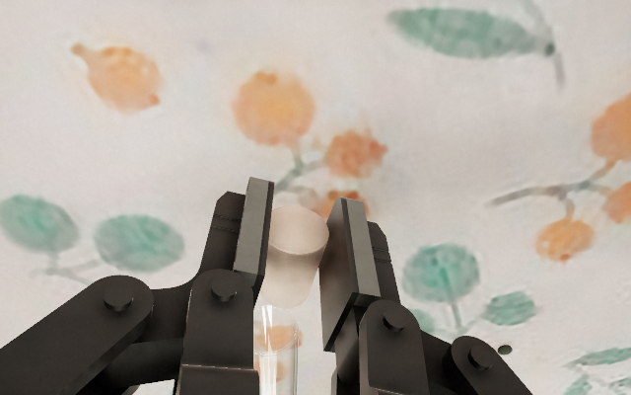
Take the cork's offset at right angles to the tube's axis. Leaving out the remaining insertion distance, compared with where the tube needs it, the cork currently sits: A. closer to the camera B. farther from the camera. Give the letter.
B

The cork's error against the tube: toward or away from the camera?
Away

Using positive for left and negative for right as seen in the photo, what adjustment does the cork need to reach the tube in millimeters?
+5.1 mm

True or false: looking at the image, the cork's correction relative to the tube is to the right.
False

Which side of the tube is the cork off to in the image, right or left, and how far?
Right, 5.1 mm

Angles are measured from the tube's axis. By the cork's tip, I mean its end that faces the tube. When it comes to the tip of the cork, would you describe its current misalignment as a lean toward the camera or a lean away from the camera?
Away

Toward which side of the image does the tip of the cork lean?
Left

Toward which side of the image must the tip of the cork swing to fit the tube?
Right

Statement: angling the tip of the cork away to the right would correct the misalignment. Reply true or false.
true
